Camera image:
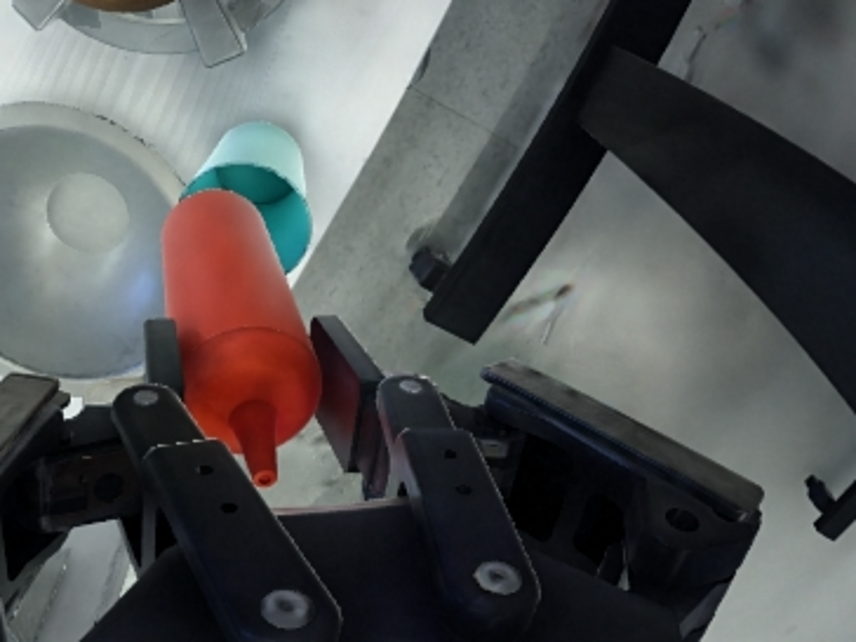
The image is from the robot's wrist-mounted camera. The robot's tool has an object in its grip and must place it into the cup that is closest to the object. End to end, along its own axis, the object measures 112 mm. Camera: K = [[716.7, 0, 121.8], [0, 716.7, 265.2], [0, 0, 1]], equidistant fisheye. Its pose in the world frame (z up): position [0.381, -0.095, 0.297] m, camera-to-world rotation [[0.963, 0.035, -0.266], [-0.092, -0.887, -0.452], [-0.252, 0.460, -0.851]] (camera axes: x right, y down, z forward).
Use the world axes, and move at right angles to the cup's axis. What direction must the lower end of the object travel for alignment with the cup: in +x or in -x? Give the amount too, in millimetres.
8 mm +x

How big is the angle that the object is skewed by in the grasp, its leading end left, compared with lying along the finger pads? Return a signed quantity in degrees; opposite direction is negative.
-1

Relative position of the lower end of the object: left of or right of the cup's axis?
Left

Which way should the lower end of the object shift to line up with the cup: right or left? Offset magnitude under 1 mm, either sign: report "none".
Right

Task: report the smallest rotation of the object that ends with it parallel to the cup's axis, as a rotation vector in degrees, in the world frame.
[0, -14, 0]

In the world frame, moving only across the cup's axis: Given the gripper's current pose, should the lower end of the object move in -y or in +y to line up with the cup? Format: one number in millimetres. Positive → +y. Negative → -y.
-5

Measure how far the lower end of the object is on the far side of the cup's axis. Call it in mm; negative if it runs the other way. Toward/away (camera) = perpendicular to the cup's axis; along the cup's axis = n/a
-3

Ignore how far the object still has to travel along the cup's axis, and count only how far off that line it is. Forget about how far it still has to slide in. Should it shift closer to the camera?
No

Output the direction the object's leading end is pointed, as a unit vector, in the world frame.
[-0.24, 0.00, -0.97]

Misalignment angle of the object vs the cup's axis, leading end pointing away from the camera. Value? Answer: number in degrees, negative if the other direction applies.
4

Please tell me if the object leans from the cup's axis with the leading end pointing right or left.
Left

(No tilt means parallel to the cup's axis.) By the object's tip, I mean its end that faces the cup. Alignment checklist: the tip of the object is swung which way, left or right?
left

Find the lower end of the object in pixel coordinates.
[213, 236]

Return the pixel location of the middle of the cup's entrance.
[242, 227]

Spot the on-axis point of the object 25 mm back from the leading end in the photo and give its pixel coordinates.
[221, 271]

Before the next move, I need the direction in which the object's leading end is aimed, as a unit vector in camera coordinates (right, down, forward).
[0.02, -0.46, 0.89]

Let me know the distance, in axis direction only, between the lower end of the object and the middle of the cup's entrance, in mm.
19

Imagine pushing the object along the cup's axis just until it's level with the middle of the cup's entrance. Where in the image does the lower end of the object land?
[220, 213]

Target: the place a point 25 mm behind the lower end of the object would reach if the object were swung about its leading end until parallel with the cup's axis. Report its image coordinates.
[201, 271]
